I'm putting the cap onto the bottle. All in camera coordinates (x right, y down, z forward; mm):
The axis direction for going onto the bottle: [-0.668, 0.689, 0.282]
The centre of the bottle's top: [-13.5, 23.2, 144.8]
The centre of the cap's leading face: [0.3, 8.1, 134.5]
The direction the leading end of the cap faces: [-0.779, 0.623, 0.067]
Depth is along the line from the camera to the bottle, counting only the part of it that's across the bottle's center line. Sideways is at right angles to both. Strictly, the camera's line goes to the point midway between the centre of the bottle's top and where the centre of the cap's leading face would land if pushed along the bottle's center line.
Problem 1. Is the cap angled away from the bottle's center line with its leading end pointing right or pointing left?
left
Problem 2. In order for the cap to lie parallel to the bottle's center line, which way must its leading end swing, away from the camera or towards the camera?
away
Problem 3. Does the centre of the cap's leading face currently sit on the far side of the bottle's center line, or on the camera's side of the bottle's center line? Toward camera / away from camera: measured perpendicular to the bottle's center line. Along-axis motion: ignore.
camera's side
